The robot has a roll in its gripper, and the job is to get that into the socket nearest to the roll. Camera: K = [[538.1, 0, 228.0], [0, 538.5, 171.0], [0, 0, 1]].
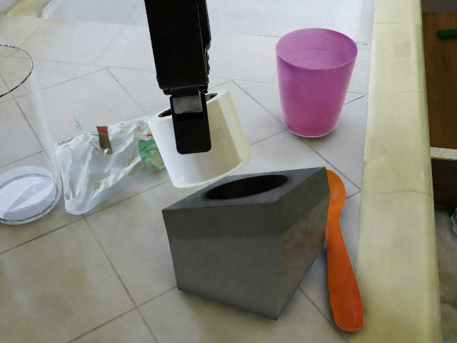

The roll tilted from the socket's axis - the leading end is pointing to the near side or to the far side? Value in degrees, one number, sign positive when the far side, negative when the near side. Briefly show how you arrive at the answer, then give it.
If it were straight, the roll would be seen about 81° from end-on
It's seen about 75° from end-on
Its back end leans 81 - 75 = 6° to the near side, so its leading end points to the far side
Answer: 6
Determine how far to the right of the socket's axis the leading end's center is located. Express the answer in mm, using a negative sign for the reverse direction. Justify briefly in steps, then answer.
Leading end at (212,169), socket at (246,186)
Gap along the axis ≈ 16.6 mm
Pushed straight in, it lands at (217,192)
Its miss has a component of 29.2 px left
Scale that way ≈ 1.43 px/mm
Offset = 29.2 / 1.43 = 20.4 mm
Answer: -20.4
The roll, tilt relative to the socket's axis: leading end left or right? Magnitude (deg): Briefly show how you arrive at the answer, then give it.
Leading end at (212,169)
10 mm back along its center line: (207,156)
If it were straight, that would be at (209,155)
The difference has a component of 2.1 px left
At about 1.45 px/mm, that's 2.1 / 1.45 = 1.4 mm
Its back end leans asin(1.4 / 10) = 8° that way, so its leading end points right
Answer: right, 8 deg
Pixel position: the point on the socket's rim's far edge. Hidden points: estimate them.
(243,178)
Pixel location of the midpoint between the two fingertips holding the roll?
(197,146)
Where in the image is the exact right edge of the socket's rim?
(288,177)
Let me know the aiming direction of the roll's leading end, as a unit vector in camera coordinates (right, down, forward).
[0.34, 0.90, 0.27]
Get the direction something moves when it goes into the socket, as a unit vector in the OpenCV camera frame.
[0.21, 0.96, 0.17]
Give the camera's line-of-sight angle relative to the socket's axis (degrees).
78 deg
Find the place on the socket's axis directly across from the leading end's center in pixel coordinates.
(241,163)
